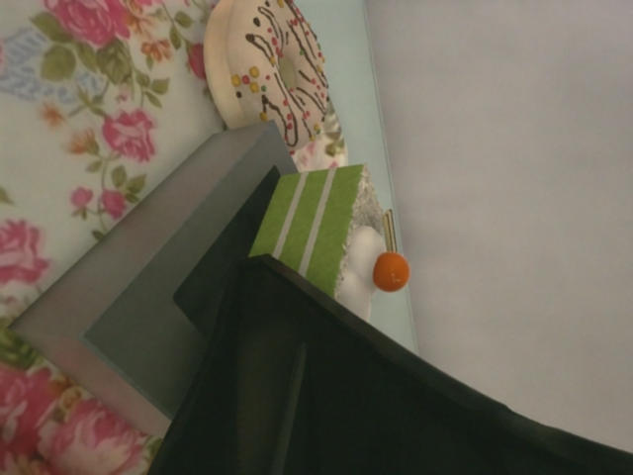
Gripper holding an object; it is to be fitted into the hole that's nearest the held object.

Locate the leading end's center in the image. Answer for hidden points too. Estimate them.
[271, 269]
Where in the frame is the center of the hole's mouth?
[253, 255]
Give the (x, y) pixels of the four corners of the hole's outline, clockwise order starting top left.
[274, 163], [306, 227], [227, 365], [170, 298]
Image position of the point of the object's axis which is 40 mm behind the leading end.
[387, 267]
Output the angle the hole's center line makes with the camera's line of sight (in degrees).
51°
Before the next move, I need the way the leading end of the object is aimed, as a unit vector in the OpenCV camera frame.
[-0.91, 0.04, 0.41]
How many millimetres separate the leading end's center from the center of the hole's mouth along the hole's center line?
6.0 mm
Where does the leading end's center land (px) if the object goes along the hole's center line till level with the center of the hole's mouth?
[257, 269]
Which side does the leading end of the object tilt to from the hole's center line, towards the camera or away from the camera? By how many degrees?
towards, 6°
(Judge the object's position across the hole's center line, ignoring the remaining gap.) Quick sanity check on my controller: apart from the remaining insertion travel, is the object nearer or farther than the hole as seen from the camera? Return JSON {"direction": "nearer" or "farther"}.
{"direction": "farther"}
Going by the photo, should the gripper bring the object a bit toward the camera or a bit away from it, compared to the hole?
A bit toward the camera, 2.1 mm.
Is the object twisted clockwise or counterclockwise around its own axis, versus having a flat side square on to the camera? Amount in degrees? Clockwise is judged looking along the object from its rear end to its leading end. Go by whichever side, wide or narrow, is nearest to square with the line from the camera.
clockwise, 35°
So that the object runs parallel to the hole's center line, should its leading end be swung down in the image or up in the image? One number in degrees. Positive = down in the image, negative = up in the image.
0
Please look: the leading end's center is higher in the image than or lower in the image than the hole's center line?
lower
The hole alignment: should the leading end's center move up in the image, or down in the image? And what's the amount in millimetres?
up, 4.9 mm
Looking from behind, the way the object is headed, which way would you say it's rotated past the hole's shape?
Counterclockwise.
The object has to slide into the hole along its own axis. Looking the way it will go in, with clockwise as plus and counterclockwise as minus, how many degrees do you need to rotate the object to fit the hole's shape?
+10°
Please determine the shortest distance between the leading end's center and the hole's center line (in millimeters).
5.3 mm
